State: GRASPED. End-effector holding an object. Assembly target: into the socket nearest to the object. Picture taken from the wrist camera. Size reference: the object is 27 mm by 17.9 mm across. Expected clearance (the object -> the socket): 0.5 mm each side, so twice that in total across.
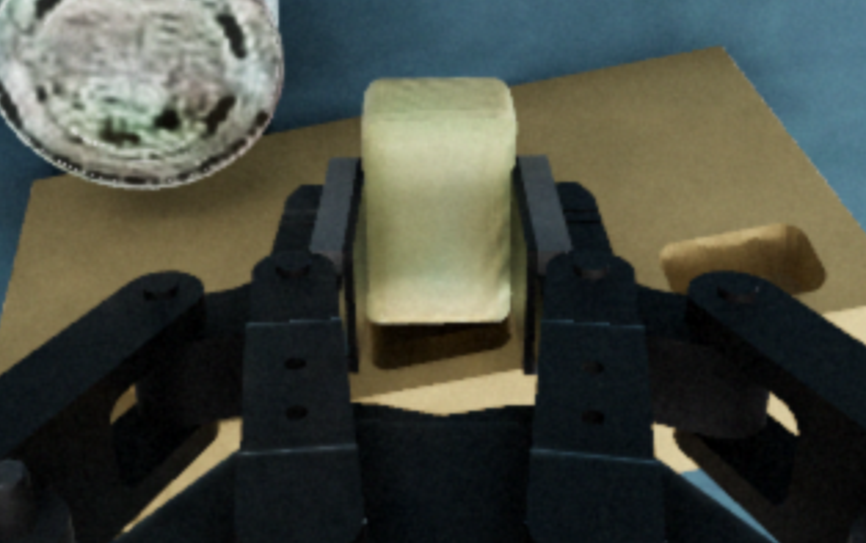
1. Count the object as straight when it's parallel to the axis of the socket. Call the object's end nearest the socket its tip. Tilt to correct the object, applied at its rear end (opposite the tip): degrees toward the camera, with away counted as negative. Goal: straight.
14°
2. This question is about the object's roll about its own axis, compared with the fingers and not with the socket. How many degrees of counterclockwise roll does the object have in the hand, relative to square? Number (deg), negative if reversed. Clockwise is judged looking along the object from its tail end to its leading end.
1
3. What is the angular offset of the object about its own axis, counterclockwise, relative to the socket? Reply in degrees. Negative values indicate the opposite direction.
-7
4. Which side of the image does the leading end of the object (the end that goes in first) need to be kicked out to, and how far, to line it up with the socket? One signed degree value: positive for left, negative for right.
-8°
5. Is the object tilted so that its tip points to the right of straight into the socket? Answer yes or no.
no
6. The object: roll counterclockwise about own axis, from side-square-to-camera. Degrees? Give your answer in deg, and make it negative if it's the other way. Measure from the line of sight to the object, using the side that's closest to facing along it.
2
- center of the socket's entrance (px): (439, 322)
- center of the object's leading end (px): (438, 308)
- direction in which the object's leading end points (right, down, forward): [0.05, 0.92, 0.38]
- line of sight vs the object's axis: 60 degrees
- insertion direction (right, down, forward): [0.19, 0.79, 0.58]
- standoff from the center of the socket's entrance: 3.7 mm
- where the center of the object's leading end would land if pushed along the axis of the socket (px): (440, 322)
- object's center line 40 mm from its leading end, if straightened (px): (409, 134)
